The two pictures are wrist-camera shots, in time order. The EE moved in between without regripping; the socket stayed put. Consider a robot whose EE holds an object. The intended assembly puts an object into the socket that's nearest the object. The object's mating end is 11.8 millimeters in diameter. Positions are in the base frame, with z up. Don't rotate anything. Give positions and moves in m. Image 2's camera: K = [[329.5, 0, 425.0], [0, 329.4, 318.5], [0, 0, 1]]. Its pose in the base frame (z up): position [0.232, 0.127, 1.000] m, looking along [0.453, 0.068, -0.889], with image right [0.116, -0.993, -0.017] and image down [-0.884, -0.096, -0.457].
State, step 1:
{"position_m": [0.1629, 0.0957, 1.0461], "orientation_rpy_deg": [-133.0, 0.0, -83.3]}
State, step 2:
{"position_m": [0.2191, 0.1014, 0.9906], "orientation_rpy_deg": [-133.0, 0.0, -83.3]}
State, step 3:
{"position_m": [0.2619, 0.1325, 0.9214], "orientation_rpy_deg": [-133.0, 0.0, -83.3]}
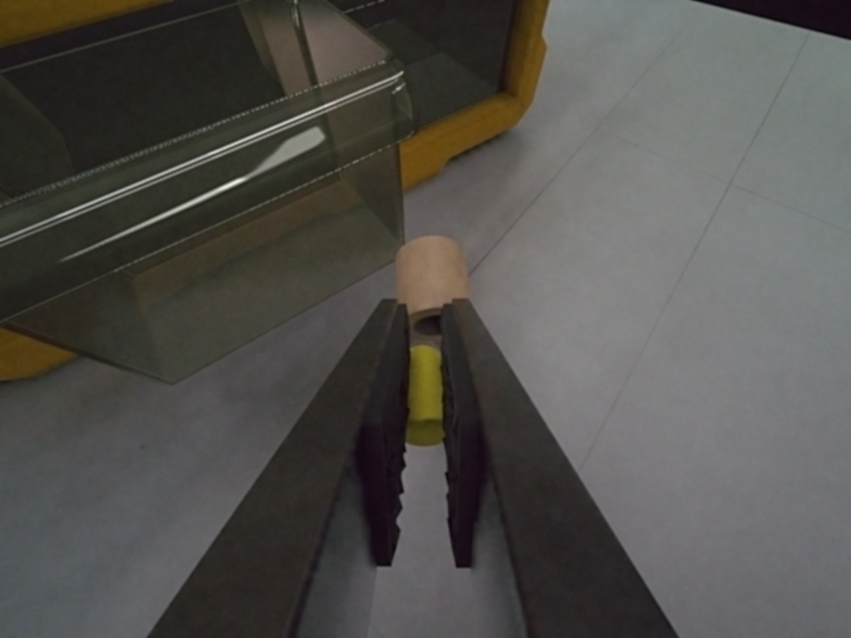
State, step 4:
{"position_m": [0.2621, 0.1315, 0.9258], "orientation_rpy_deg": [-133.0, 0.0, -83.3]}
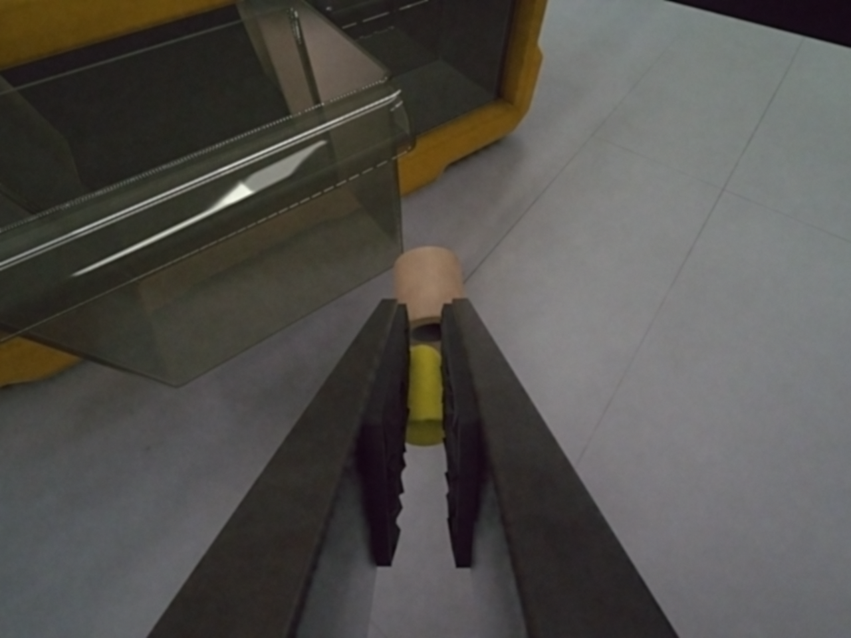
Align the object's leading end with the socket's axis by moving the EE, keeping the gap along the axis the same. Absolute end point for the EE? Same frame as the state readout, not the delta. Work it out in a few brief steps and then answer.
Now at [0.2621, 0.1315, 0.9258]
Move by [0.0007, -0.0037, -0.0032]
x: 0.2621 + 0.0007 = 0.2628
y: 0.1315 - 0.0037 = 0.1278
z: 0.9258 - 0.0032 = 0.9226
=> [0.2628, 0.1278, 0.9226]
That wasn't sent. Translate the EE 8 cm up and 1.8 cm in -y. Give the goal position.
[0.2621, 0.1135, 1.0058]
